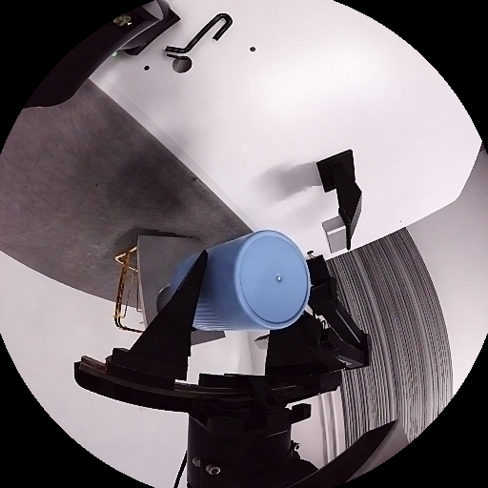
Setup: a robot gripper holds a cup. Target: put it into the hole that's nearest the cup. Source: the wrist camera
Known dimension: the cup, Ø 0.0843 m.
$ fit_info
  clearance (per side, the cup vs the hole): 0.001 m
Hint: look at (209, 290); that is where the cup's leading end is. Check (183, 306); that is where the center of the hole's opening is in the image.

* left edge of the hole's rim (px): (157, 299)
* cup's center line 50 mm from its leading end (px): (231, 286)
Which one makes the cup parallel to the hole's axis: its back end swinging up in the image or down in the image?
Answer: up
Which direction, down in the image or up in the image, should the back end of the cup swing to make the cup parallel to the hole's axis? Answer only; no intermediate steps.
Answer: up
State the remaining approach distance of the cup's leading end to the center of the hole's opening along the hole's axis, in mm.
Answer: Unclear at this size: roughly 101 to 131 mm. A closer look would settle it.
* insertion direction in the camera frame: [-0.56, 0.51, 0.65]
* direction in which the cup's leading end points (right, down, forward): [-0.52, 0.29, 0.80]
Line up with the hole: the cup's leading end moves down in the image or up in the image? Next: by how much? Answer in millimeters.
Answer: up, 9 mm
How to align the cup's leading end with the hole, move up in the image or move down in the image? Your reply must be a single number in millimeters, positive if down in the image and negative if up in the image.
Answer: -9
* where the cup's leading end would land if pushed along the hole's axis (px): (181, 311)
